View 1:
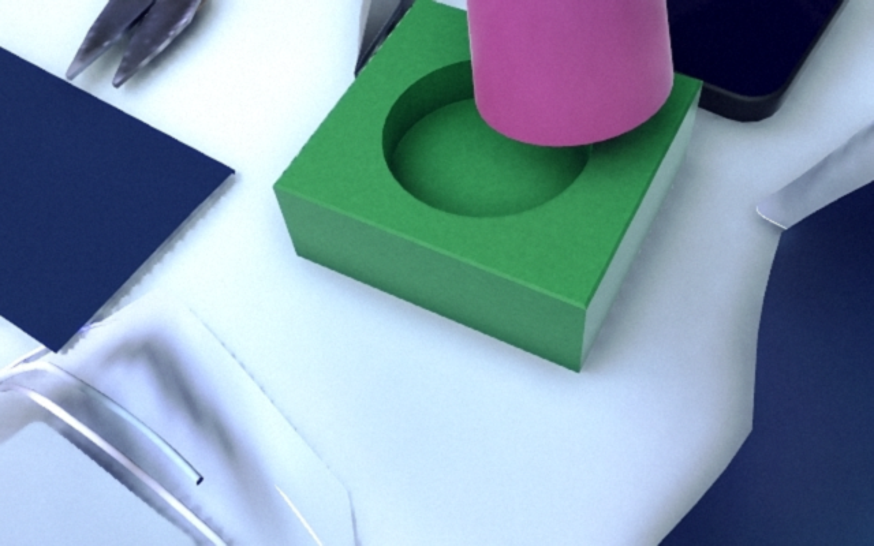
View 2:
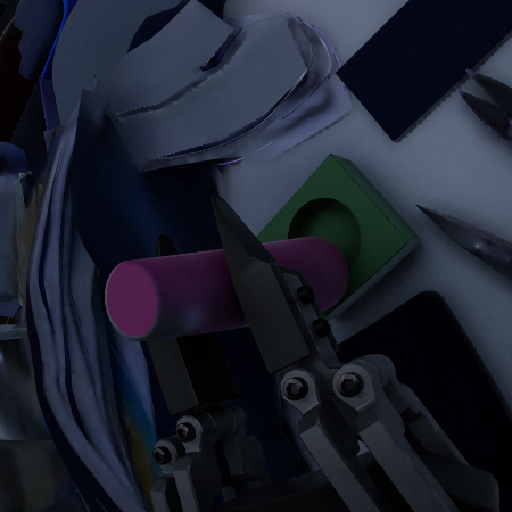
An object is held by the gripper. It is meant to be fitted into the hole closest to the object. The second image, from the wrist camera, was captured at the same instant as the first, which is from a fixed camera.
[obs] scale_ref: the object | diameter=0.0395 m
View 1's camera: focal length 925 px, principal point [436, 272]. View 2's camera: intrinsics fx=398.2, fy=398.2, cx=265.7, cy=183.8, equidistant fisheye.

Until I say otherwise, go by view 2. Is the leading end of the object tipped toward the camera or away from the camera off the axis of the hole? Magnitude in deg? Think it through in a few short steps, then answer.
If it were straight, the object would be seen about 31° from end-on
It's seen about 19° from end-on
Its tail end leans 31 - 19 = 12° toward the camera, so its leading end points away from the camera
So: away, 12°
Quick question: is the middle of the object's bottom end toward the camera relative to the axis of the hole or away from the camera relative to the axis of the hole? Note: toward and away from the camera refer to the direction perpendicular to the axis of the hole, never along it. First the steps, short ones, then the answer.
View 2: leading end at [311, 274], hole at [322, 239]
View 1: leading end at [572, 83], hole at [486, 132]
Let g be the gap along the axis, d the offset away from view 2's camera, and s the offset downward in view 2
s ≈ 17.6 mm
In view 2 it looks 6.5 mm out along the axis: 0.48 g + 0.87 d - 0.08 s = 6.5
In view 1 it looks 8.9 mm out along the axis: 0.67 g - 0.66 d + 0.34 s = 8.9
Solving: g = 8.6 mm, d = 4.3 mm
So: away
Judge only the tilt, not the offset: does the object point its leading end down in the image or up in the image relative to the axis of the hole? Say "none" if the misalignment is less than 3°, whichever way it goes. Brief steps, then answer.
Leading end at [311, 274]
50 mm back along its center line: [270, 282]
If it were straight, that would be at [248, 285]
The difference has a component of 1.9 px up in the image
At about 2.47 px/mm, that's 1.9 / 2.47 = 0.8 mm
Its tail end leans asin(0.8 / 50) = 1° that way, so its leading end points down in the image
So: none
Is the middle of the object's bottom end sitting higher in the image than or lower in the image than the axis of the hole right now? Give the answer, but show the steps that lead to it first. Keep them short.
Leading end at [311, 274], hole at [322, 239]
Gap along the axis ≈ 8.5 mm
Pushed straight in, it lands at [319, 273]
Its miss has a component of 33.3 px down in the image
Scale that way ≈ 1.89 px/mm
Offset = 33.3 / 1.89 = 17.6 mm
So: lower
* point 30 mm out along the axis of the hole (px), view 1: [481, 20]
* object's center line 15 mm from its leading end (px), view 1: [565, 18]
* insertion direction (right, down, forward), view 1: [0.08, 0.55, 0.83]
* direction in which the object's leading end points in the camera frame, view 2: [0.42, 0.15, 0.89]
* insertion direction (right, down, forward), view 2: [0.60, 0.10, 0.79]
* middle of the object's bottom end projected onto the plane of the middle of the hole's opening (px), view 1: [570, 112]
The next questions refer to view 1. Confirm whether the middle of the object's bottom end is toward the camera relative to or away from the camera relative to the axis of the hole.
away
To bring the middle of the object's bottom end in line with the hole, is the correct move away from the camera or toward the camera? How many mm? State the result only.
toward, 5.5 mm
